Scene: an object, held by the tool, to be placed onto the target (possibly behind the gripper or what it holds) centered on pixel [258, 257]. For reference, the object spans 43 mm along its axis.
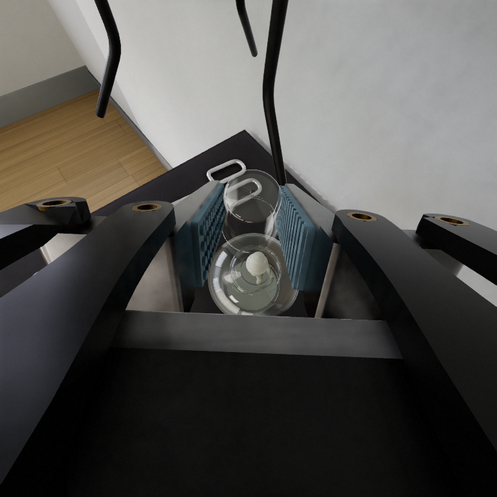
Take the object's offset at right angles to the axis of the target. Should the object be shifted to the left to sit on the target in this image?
No
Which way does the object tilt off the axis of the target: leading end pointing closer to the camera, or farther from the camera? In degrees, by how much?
farther, 9°
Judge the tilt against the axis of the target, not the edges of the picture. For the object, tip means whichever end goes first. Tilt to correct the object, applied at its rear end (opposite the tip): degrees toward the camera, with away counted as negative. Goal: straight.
-9°
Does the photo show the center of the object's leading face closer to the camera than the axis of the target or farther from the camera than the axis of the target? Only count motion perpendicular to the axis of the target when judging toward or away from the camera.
farther
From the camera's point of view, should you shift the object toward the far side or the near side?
The near side
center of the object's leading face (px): [250, 224]
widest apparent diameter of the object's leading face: 58 px
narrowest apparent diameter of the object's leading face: 55 px
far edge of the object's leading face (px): [255, 198]
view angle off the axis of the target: 19°
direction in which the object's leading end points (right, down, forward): [-0.01, 0.19, 0.98]
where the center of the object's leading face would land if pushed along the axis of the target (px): [248, 246]
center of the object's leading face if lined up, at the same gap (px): [263, 238]
